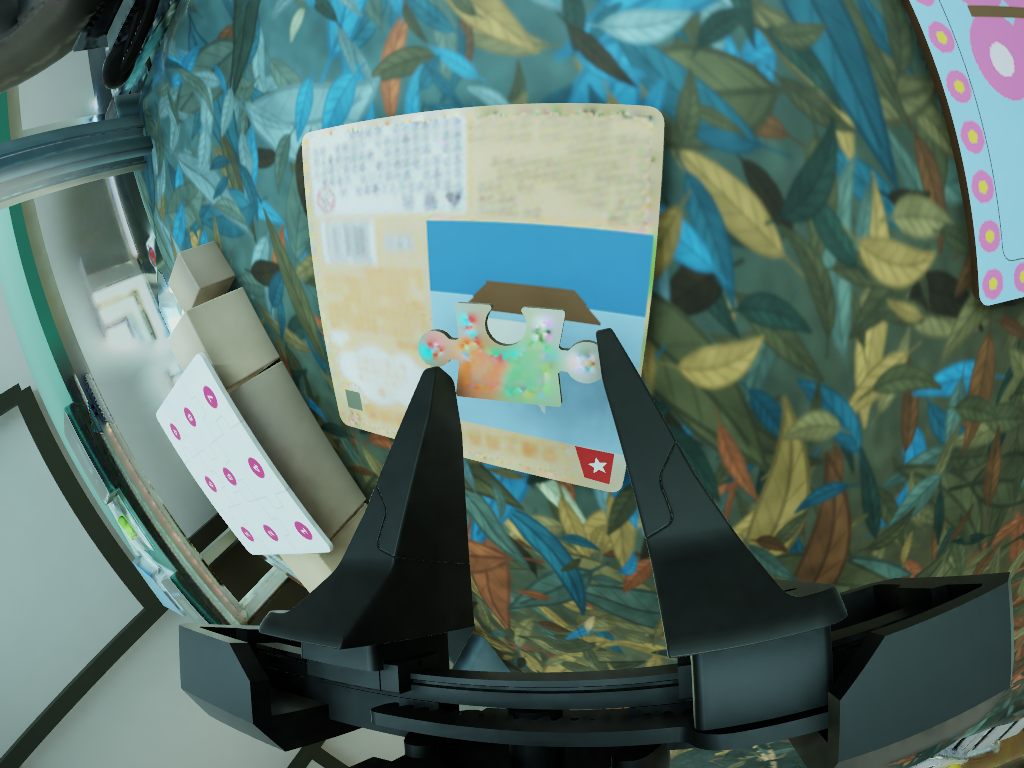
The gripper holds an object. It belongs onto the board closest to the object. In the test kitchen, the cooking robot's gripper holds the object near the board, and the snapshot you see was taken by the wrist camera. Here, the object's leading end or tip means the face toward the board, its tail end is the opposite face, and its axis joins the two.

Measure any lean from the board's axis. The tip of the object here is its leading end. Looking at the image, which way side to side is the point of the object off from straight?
Left

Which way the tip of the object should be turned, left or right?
It should be turned to the right.

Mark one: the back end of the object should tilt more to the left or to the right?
left

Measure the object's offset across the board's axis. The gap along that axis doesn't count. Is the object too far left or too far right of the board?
right

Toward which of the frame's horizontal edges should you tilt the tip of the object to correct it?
Toward the top edge

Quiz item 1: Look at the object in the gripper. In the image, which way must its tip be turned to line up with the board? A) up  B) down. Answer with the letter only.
A
